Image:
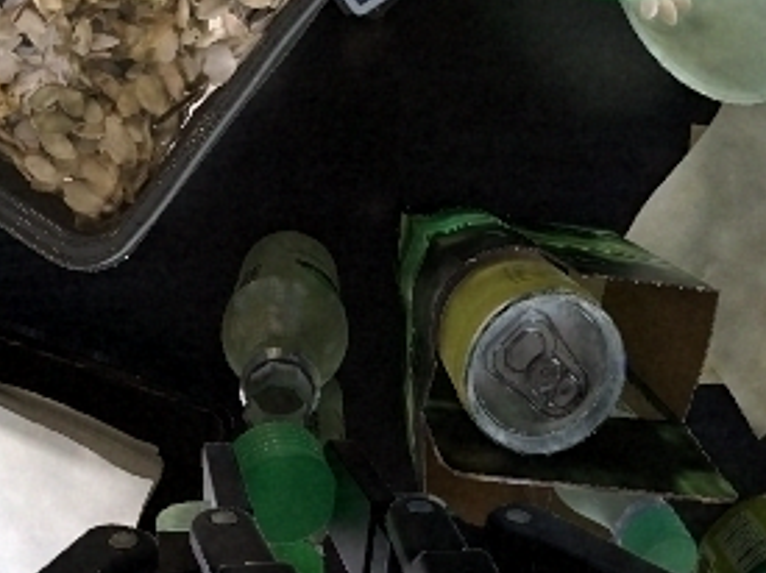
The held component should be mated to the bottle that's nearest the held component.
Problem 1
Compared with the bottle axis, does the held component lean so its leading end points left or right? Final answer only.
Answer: left
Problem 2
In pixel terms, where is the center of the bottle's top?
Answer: [277, 412]
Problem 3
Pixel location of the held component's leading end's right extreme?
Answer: [321, 465]
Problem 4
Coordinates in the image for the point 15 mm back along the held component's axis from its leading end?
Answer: [283, 495]
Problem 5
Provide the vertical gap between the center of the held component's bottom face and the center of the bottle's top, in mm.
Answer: 31 mm
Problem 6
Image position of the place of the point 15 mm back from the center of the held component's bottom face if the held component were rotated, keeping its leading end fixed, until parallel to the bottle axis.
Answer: [269, 496]
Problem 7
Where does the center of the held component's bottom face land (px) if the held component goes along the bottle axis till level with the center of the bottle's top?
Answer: [278, 413]
